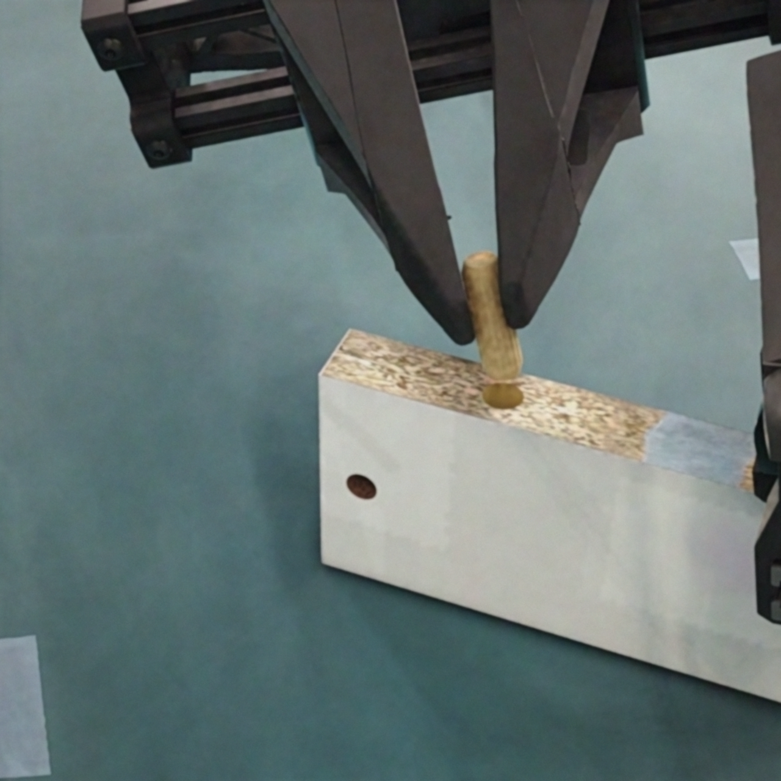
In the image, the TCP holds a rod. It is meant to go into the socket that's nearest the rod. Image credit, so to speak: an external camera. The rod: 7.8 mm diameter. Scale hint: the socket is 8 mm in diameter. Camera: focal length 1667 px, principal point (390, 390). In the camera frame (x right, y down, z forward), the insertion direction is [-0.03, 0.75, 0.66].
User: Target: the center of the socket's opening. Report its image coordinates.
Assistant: (503, 396)
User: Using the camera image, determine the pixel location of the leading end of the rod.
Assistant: (504, 373)
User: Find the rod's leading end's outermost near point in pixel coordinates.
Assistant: (502, 383)
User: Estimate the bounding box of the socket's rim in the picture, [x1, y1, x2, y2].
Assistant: [482, 382, 524, 410]
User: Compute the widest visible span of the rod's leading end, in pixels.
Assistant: 38 px
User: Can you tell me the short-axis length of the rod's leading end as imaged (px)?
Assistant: 19 px
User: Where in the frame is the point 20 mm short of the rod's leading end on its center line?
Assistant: (484, 281)
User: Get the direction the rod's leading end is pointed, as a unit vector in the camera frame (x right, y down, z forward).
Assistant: [0.22, 0.84, 0.50]
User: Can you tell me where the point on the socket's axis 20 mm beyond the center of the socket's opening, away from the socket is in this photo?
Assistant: (510, 314)
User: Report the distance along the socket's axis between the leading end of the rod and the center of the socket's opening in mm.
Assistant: 4.2 mm
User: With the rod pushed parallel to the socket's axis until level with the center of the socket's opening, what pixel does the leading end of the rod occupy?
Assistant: (503, 390)
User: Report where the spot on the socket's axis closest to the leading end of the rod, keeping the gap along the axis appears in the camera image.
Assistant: (504, 379)
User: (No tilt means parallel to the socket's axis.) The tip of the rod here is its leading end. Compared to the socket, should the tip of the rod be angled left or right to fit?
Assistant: Left.
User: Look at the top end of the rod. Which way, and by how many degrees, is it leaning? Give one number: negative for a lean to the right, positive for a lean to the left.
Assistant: +15°
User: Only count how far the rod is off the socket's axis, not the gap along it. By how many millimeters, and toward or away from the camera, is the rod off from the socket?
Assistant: 1.8 mm away from the camera.
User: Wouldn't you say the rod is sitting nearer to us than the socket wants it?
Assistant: No
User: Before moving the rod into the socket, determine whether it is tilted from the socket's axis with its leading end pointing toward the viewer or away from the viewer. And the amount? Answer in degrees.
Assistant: Toward, 9°
